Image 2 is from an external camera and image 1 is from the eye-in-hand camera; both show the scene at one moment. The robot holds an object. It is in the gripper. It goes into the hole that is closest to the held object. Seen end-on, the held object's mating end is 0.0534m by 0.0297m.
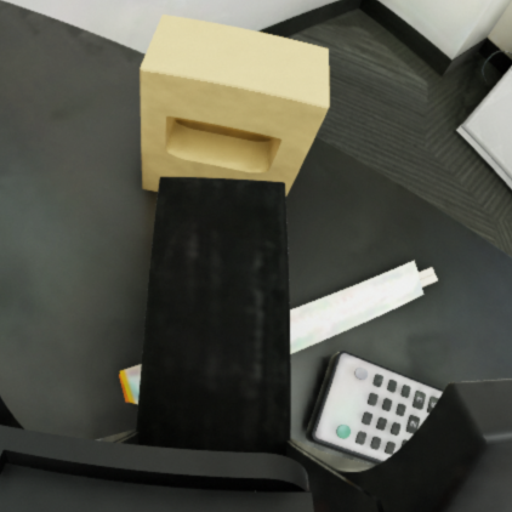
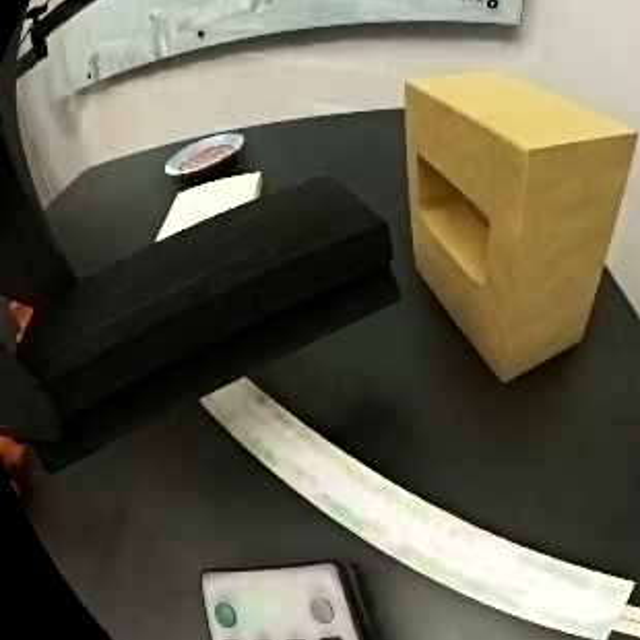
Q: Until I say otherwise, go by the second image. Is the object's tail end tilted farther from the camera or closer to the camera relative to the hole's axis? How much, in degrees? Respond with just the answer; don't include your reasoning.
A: Closer, 6°
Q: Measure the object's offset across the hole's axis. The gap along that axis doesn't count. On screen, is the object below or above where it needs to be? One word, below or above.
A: above
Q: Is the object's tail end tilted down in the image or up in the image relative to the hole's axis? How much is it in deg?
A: Down, 3°
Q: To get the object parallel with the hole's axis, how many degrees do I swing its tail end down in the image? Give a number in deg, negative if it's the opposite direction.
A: -3
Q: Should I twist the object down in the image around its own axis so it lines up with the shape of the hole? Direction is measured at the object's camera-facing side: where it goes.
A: Yes
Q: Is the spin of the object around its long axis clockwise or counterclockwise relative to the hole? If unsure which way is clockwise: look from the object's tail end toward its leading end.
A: Counterclockwise
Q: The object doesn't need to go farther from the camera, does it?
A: Yes, it does.
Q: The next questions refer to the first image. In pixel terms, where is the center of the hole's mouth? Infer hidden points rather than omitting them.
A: [220, 147]
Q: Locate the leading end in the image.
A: [221, 196]
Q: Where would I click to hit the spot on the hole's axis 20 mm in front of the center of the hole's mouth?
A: [213, 178]
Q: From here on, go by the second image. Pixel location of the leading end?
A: [362, 232]
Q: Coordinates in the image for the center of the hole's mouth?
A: [447, 217]
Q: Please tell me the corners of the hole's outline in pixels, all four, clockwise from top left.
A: [416, 151], [489, 216], [485, 295], [420, 218]
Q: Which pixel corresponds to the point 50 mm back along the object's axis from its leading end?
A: [219, 292]
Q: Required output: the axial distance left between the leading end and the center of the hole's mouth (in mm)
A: 33.7 mm
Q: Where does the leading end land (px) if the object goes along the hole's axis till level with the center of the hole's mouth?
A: [453, 205]
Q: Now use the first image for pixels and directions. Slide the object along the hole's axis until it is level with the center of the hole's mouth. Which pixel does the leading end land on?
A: [232, 139]
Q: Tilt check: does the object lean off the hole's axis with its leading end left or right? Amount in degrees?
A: Left, 7°
